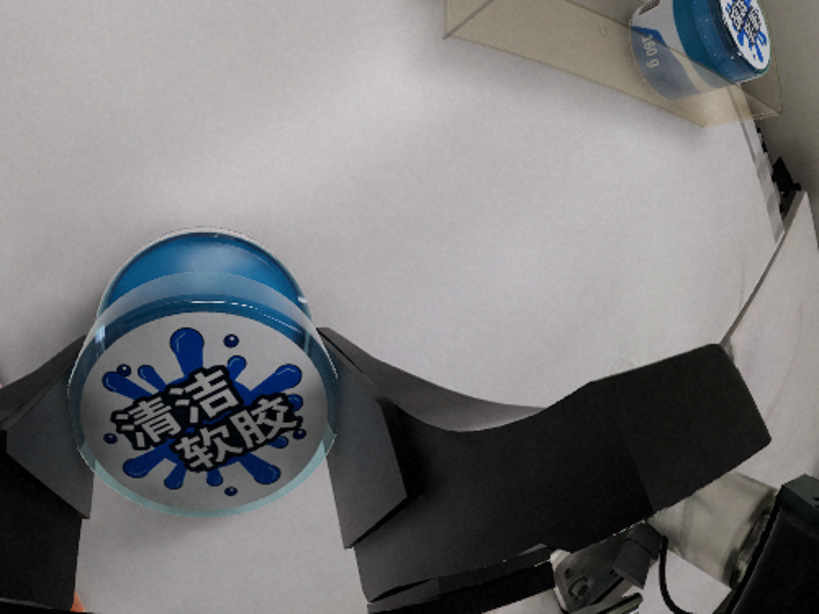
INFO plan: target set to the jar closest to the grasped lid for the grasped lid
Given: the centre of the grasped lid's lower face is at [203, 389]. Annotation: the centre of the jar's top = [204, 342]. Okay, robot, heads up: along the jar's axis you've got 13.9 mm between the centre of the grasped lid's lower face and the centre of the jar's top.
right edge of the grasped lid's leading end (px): [328, 385]
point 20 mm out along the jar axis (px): [204, 359]
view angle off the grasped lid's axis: 32°
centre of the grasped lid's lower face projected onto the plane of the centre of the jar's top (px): [203, 375]
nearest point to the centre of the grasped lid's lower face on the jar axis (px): [204, 353]
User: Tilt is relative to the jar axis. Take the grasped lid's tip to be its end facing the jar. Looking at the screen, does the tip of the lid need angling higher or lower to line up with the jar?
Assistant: Lower
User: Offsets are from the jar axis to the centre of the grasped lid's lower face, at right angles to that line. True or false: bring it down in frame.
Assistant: False
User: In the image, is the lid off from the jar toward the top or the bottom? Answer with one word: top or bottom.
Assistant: bottom
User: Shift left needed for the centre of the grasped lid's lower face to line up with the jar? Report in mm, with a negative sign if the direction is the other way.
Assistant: -0.4
